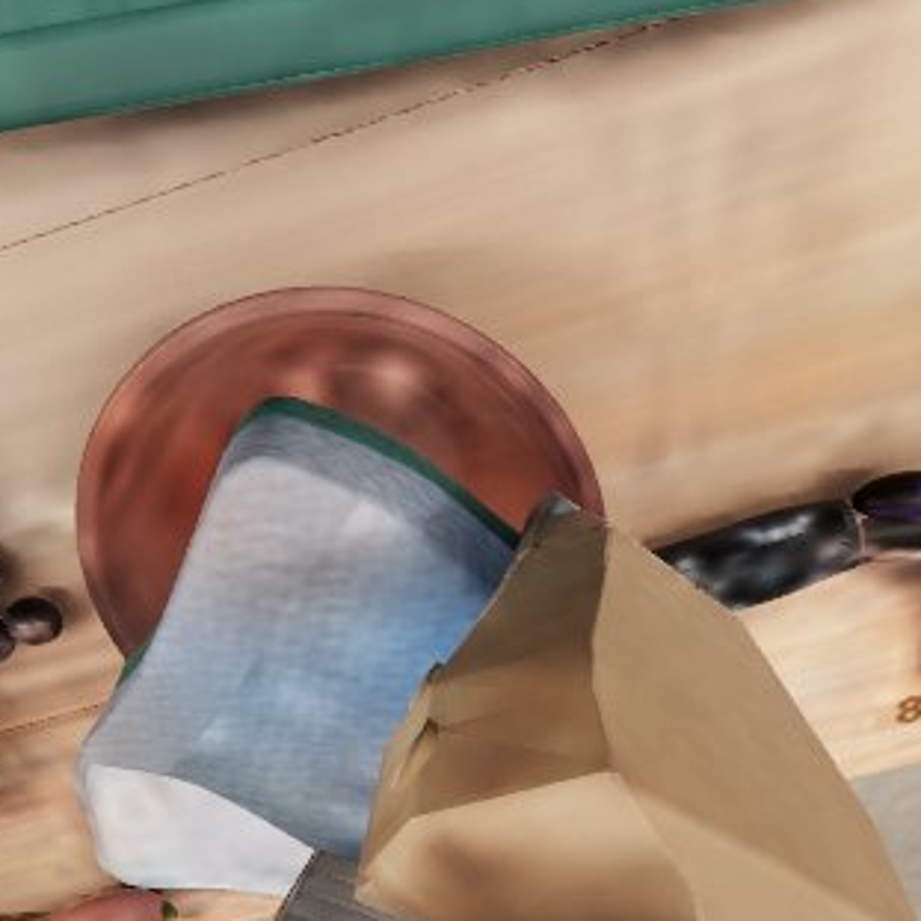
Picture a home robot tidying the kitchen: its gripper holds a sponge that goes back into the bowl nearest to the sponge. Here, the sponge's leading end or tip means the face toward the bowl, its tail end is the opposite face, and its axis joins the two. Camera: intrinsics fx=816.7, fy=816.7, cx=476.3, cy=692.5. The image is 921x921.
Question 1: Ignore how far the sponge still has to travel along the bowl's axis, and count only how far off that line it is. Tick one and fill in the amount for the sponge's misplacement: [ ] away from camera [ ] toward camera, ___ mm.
Toward camera, 19 mm
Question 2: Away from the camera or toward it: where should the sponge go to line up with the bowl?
Away from it
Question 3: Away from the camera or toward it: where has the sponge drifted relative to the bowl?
Toward it
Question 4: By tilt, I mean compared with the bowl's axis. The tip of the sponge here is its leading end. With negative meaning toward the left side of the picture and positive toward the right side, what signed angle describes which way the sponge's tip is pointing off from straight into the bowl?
-2°
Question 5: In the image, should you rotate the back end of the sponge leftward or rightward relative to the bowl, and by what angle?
Leftward, 2°
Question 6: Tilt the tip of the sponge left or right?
Right
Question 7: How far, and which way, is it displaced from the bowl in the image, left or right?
28 mm right
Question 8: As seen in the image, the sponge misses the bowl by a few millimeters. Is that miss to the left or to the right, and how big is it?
To the right, 28 mm
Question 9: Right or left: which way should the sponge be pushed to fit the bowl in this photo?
It should be pushed to the left.
